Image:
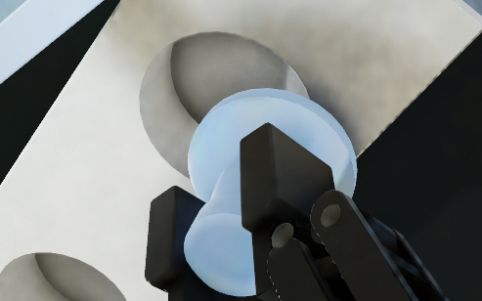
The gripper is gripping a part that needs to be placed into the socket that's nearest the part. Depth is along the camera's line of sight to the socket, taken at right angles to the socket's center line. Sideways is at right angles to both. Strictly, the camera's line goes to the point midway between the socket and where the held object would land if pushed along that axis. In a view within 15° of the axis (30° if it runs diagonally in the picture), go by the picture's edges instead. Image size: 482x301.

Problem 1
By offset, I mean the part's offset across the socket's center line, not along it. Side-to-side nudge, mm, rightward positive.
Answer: -13.6 mm
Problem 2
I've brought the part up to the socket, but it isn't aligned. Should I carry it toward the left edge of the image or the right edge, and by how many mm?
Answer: The left edge, 13.6 mm
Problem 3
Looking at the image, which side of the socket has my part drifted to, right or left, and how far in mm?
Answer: Right, 13.6 mm
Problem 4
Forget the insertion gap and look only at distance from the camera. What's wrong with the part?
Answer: Too far from the camera.
